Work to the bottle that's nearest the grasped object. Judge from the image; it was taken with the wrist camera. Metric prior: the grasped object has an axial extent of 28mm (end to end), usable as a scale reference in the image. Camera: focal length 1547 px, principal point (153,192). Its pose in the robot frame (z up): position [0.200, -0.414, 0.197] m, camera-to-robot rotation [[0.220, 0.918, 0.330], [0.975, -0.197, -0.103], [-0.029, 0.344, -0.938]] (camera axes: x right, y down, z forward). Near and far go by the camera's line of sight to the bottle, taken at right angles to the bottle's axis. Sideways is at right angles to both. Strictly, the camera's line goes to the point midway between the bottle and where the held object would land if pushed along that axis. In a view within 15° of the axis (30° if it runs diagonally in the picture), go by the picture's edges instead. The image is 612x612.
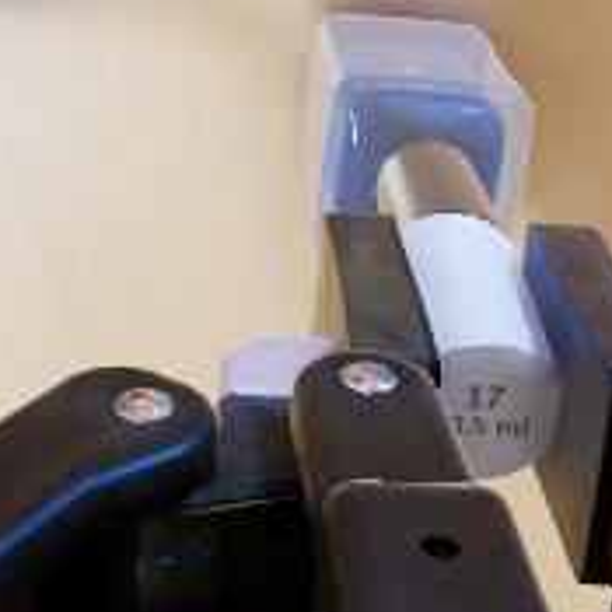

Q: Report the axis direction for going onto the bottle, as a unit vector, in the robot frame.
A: [0.00, 0.00, -1.00]
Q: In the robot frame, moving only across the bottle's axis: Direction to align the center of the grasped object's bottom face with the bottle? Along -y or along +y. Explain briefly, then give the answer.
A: Move right ≈ 1.9 mm, along [-0.17, 0.98, 0.00]
Move farther from the camera ≈ -0.2 mm, along [0.98, 0.17, 0.00]
y: 1.9 × 0.98 + -0.2 × 0.17 = 1.8 mm
So: +y
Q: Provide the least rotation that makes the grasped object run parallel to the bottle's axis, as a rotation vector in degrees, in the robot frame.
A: [-1, -5, 0]
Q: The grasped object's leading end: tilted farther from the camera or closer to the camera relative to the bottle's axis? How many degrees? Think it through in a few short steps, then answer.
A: If it were straight, the grasped object would be seen about 25° from end-on
It's seen about 29° from end-on
Its rear end leans 29 - 25 = 4° farther from the camera, so its leading end points closer to the camera
So: closer, 4°
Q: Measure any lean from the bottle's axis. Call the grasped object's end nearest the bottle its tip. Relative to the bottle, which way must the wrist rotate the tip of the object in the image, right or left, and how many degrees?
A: Left, 2 degrees
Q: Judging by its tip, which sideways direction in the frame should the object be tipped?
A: Left
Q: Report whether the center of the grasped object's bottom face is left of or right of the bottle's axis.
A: left
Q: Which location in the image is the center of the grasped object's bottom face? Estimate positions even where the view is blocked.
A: (444,281)
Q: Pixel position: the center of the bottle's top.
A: (455,262)
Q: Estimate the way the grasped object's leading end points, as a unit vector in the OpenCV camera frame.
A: [0.04, -0.42, 0.91]
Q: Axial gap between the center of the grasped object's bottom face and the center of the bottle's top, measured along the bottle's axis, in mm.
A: 3.4 mm
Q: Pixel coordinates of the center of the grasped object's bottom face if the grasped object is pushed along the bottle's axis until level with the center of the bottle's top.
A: (440,269)
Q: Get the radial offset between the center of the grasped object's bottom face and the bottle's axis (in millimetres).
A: 1.9 mm
